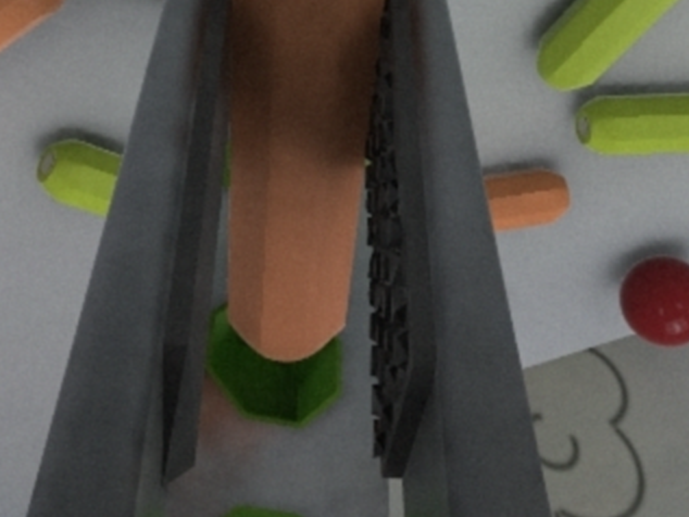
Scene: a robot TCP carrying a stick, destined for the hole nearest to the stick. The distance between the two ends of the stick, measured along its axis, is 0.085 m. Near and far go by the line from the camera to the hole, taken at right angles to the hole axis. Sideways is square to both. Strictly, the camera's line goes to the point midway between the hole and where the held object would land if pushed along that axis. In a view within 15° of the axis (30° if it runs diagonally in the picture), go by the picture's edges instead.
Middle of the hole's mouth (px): (275, 353)
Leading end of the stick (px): (284, 331)
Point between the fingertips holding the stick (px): (303, 35)
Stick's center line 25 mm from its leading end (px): (293, 214)
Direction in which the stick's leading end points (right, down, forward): [-0.06, 0.82, 0.57]
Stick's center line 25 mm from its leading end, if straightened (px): (348, 244)
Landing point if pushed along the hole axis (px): (275, 344)
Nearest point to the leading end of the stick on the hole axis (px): (284, 341)
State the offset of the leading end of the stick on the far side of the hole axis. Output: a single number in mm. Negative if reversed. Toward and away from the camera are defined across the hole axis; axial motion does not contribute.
1
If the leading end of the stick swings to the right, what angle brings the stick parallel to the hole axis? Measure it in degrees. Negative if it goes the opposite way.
-19.8
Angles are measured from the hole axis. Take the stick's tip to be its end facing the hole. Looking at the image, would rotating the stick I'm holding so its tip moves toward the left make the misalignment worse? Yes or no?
No
